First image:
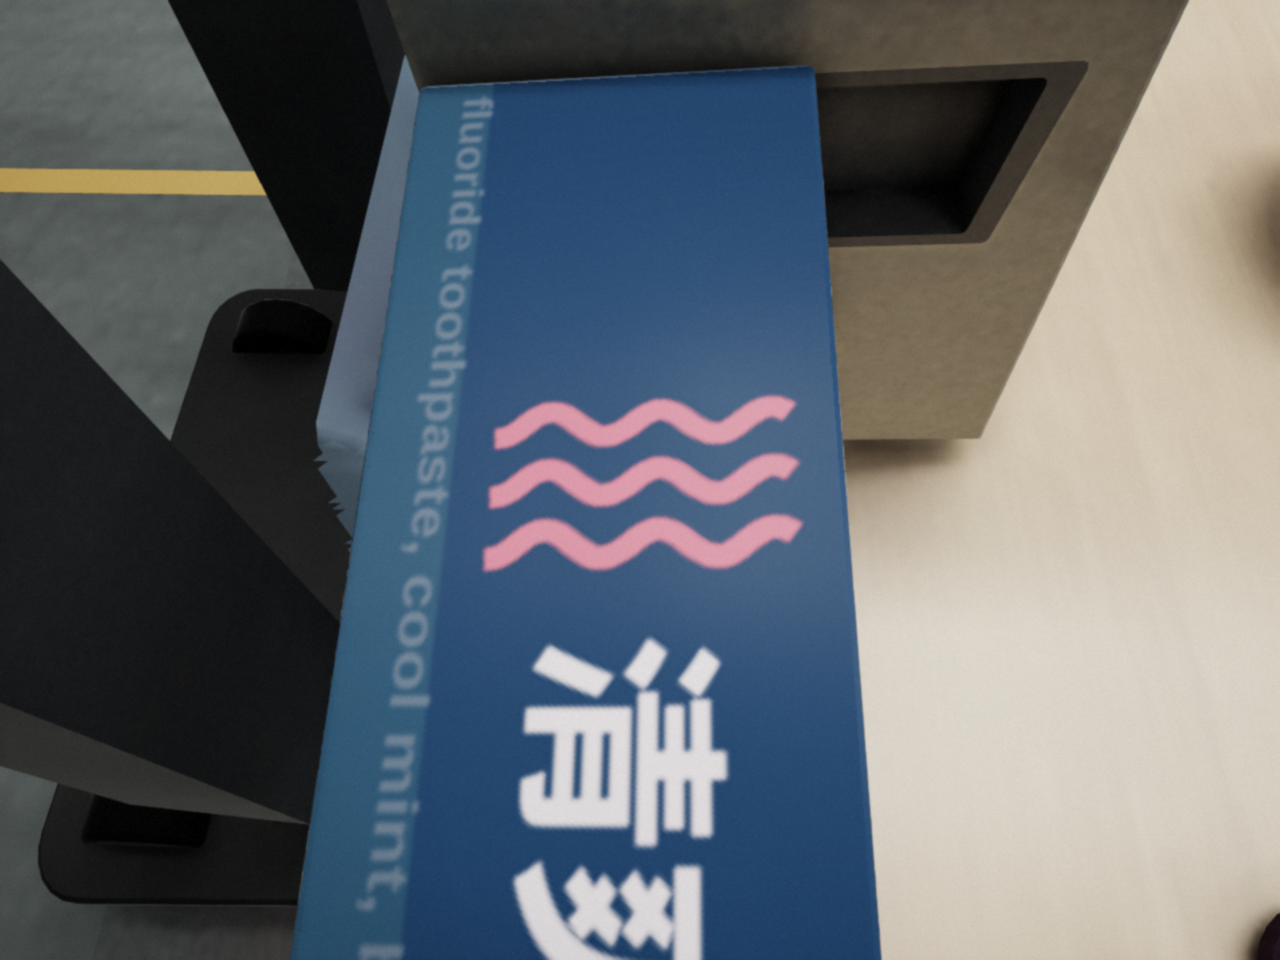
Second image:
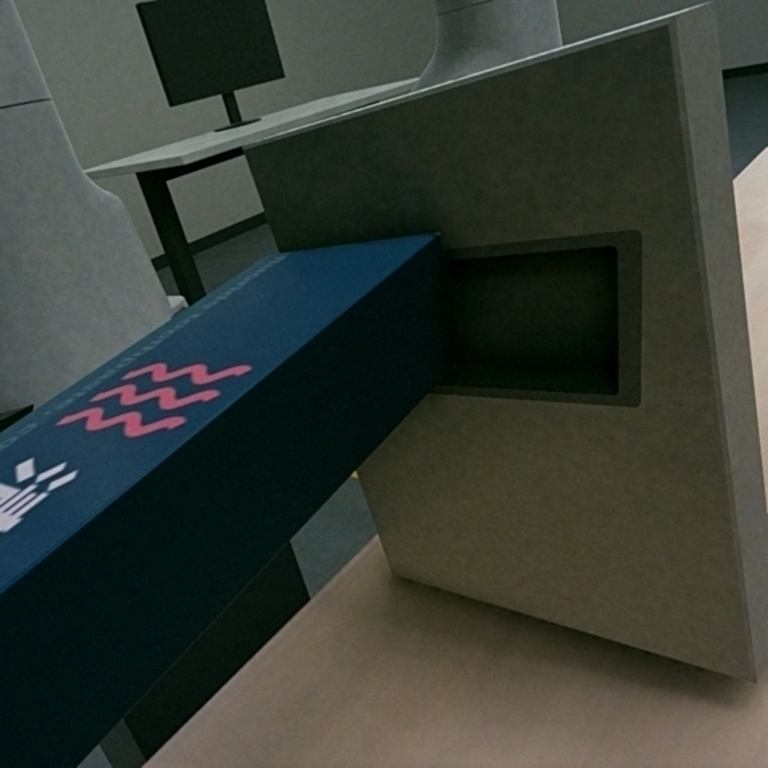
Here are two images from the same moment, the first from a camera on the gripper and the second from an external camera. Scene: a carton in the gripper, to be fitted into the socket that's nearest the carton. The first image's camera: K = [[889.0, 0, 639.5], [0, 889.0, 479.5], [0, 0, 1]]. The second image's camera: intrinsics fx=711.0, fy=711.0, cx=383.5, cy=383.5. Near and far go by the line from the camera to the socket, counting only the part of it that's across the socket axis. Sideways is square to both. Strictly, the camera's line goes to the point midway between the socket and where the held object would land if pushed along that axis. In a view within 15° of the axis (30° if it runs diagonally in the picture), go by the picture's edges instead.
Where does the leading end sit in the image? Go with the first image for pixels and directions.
[609, 152]
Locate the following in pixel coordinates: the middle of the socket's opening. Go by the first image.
[821, 169]
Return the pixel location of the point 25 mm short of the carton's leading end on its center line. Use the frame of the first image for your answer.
[601, 295]
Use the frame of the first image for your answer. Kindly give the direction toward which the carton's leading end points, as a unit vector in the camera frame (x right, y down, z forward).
[0.03, -0.92, 0.40]
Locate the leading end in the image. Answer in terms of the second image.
[360, 301]
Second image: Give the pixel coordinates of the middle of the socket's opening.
[491, 326]
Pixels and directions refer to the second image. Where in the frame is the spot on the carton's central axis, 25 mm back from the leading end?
[286, 358]
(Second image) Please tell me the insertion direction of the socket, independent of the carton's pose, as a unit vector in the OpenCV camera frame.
[0.62, -0.46, 0.64]
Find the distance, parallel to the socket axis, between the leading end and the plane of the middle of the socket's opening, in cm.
0.33 cm
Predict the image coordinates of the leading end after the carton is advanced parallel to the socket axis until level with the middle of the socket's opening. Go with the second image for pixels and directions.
[369, 296]
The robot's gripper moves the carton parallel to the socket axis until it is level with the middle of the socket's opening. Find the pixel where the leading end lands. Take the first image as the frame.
[610, 136]
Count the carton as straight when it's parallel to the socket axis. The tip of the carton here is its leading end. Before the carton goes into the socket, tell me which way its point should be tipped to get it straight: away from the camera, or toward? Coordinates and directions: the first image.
Away
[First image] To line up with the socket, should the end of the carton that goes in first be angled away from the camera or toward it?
away
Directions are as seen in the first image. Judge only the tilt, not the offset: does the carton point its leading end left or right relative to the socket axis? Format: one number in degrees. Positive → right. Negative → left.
-0.8
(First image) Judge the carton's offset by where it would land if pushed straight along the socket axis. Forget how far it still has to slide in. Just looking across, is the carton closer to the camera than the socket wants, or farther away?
closer
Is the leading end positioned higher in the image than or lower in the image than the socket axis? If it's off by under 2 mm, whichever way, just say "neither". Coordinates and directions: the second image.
higher
